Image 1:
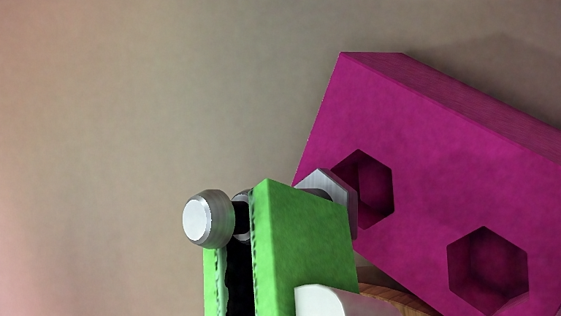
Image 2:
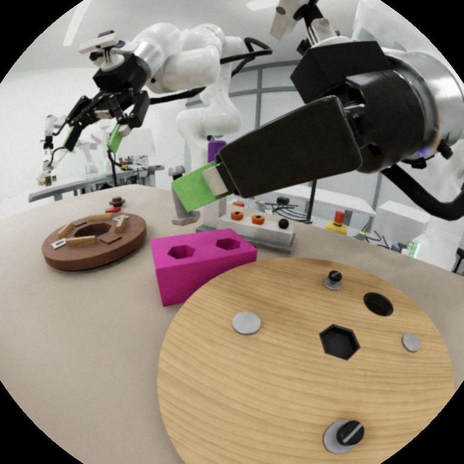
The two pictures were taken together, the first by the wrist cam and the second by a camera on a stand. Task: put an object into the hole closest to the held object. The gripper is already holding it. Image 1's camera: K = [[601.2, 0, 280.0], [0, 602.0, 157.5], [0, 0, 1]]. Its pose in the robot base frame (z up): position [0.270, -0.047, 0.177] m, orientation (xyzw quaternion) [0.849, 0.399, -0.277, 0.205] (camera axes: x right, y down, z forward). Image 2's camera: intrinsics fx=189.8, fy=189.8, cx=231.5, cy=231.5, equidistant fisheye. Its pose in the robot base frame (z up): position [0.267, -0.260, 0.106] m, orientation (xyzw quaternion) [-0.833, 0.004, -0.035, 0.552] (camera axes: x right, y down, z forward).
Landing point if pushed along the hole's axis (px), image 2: (188, 249)

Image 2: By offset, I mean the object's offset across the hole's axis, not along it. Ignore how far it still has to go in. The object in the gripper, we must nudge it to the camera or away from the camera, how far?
To the camera, 2.5 mm.

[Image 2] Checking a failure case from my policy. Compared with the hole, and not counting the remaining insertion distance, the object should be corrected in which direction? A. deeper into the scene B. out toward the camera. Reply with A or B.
B
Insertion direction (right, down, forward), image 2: [-0.05, 0.92, 0.39]
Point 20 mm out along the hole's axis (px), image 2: (180, 227)
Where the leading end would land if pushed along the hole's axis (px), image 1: (379, 196)
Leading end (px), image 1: (329, 212)
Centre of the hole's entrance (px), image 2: (181, 251)
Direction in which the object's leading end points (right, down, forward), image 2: [0.14, 0.91, 0.39]
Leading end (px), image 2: (186, 221)
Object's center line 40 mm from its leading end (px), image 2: (175, 166)
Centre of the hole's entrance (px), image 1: (361, 189)
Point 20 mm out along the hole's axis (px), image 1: (319, 203)
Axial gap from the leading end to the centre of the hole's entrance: 23.4 mm
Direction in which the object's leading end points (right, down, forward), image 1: [0.72, 0.03, 0.69]
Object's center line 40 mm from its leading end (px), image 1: (195, 219)
